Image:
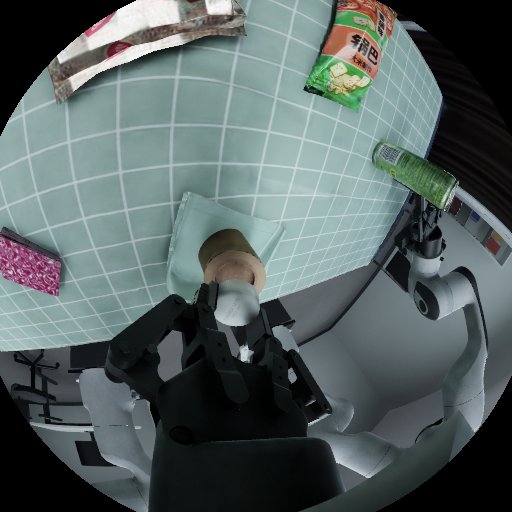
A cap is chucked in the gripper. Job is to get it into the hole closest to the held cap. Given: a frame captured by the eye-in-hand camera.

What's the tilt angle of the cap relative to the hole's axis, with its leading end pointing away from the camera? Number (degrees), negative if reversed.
-6
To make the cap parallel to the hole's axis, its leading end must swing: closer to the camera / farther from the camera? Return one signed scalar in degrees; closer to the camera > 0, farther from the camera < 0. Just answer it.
-6
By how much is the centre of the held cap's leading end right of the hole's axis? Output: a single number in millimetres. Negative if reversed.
-0.1
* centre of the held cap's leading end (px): (235, 298)
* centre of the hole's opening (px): (234, 279)
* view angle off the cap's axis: 40°
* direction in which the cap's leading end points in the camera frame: [-0.03, -0.46, 0.89]
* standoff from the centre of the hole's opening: 40.3 mm
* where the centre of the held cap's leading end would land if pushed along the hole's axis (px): (234, 277)
